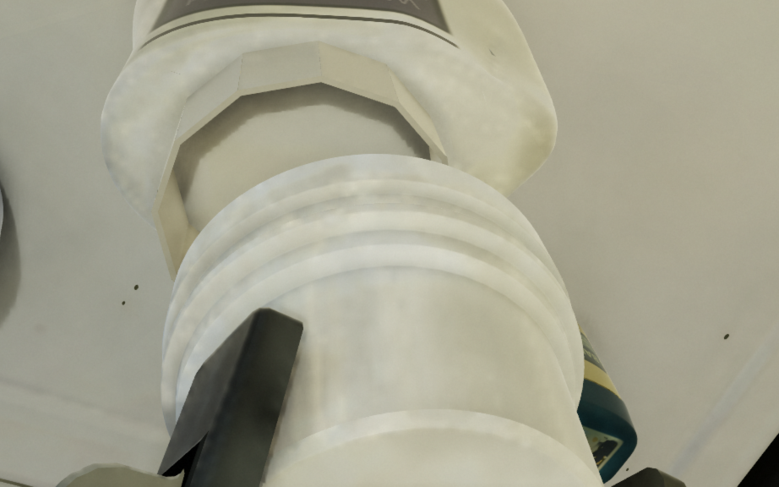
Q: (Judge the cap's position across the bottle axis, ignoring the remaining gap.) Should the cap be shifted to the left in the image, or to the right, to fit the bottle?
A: It should be shifted to the left.
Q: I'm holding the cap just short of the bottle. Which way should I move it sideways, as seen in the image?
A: Left.
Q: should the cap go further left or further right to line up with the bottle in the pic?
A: further left
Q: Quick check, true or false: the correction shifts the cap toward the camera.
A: True
